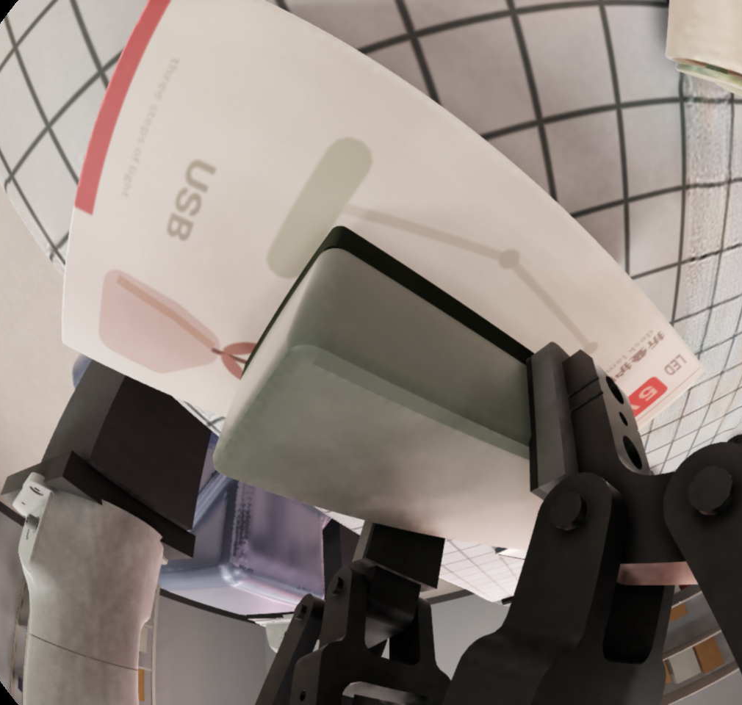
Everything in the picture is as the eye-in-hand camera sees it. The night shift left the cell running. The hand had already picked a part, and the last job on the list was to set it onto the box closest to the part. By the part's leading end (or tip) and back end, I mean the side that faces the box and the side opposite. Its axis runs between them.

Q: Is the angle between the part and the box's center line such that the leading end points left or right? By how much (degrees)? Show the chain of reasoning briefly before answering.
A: Leading end at (471, 404)
30 mm back along its center line: (484, 509)
If it were straight, that would be at (501, 504)
The difference has a component of 17.8 px left
At about 4.48 px/mm, that's 17.8 / 4.48 = 4.0 mm
Its back end leans asin(4.0 / 30) = 8° that way, so its leading end points right
So: 8° right
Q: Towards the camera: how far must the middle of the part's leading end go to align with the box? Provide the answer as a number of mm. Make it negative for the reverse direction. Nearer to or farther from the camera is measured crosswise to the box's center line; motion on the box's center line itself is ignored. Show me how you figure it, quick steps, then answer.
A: Leading end at (471, 404), box at (443, 367)
Gap along the axis ≈ 7.7 mm
Pushed straight on, it lands at (465, 383)
Its miss has a component of 21.0 px farther from the camera
Scale that way ≈ 2.5 px/mm
Offset = 21.0 / 2.5 = 8.4 mm
So: +8.4
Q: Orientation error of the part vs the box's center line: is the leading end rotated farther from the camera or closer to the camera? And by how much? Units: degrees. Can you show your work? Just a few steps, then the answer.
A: If it were straight, the part would be seen about 52° from end-on
It's seen about 54° from end-on
Its back end leans 54 - 52 = 2° farther from the camera, so its leading end points closer to the camera
So: 2° closer
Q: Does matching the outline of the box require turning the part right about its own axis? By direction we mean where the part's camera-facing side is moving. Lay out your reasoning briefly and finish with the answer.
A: Across its leading end, its midline runs from (416, 441) to (540, 355)
Matched to the box, that would run from (419, 442) to (537, 353)
So it's rolled about 2° right
So: No
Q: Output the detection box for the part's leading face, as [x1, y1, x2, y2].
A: [244, 219, 634, 482]
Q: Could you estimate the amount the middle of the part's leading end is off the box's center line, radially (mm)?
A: 9.6
